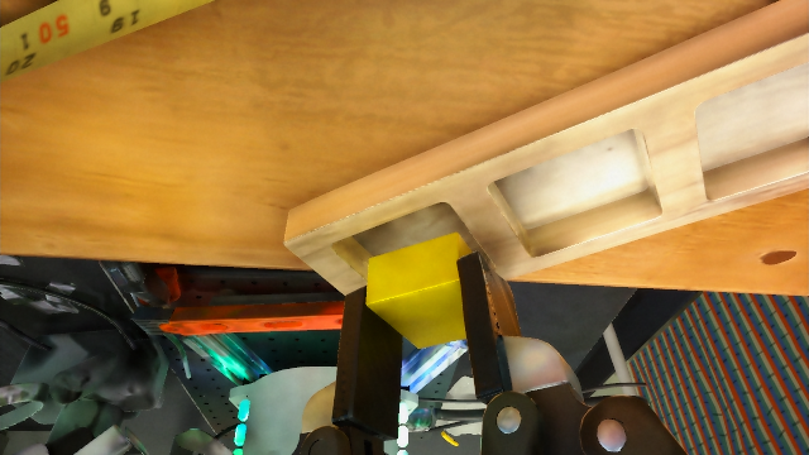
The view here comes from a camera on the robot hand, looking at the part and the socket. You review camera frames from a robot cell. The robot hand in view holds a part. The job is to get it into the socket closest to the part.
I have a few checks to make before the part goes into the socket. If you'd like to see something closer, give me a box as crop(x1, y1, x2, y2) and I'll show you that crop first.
crop(220, 105, 570, 455)
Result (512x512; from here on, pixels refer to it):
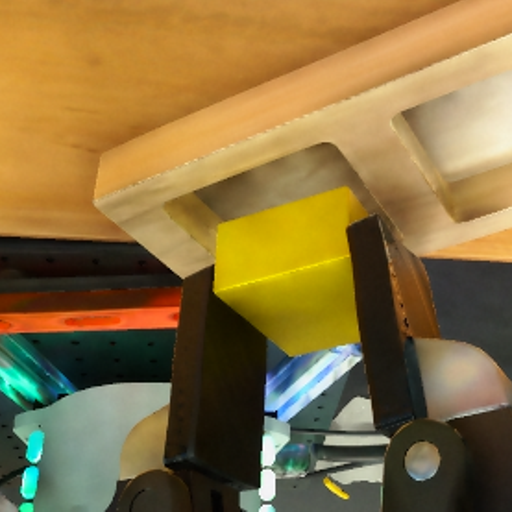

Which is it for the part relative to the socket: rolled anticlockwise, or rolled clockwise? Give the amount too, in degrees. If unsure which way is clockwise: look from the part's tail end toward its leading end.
1° clockwise

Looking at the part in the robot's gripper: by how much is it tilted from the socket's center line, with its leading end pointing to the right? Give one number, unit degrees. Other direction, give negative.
1

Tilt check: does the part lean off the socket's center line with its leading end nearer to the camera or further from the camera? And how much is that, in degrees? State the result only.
1° nearer
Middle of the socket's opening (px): (286, 223)
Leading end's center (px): (315, 244)
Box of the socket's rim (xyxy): [156, 138, 406, 288]
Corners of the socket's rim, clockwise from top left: (156, 204), (330, 138), (406, 240), (251, 288)
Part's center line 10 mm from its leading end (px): (317, 287)
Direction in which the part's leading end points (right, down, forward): [0.00, -0.79, 0.61]
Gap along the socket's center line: 6.1 mm
